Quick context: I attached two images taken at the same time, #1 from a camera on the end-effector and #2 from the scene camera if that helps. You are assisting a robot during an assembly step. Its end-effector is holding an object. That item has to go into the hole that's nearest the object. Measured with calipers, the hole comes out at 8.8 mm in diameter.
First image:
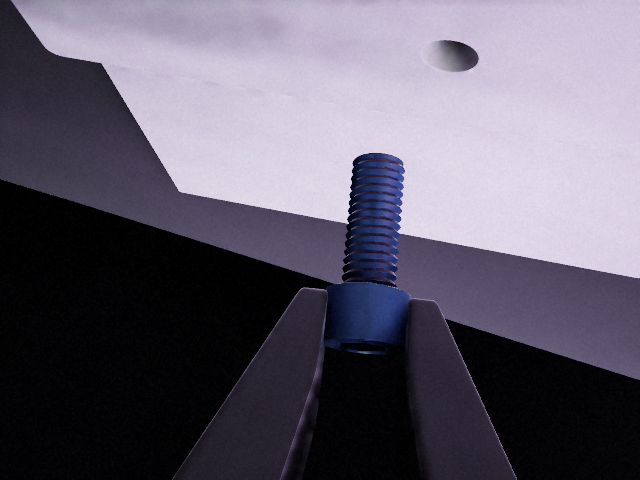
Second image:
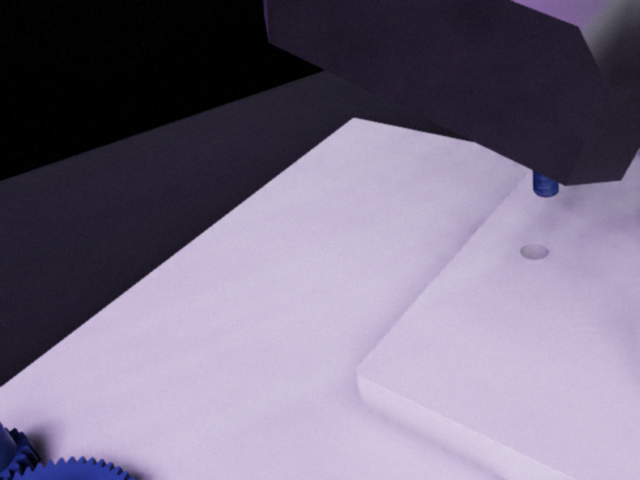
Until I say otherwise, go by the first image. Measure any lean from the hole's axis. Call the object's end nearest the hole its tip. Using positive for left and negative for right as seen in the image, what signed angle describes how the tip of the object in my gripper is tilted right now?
6°
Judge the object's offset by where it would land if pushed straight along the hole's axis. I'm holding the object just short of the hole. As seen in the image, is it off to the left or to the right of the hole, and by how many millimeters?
To the left, 8 mm
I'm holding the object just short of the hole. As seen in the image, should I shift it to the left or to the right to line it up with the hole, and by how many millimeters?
To the right, 8 mm
